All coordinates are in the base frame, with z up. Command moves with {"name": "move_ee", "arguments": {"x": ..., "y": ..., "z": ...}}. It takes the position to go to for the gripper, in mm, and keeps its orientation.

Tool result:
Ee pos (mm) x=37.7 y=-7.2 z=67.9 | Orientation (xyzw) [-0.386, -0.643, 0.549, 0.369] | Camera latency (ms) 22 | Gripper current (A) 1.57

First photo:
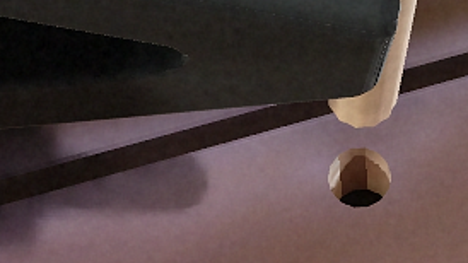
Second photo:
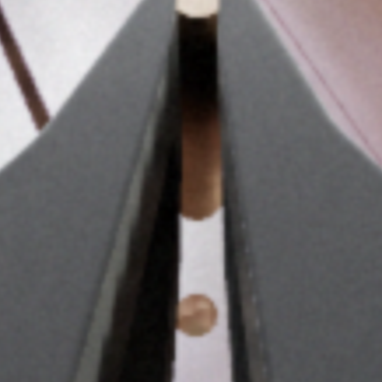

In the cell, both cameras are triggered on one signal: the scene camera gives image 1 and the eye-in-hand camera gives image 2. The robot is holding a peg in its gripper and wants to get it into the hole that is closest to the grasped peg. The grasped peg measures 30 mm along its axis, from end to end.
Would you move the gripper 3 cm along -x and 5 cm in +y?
{"name": "move_ee", "arguments": {"x": 7.7, "y": 42.8, "z": 67.9}}
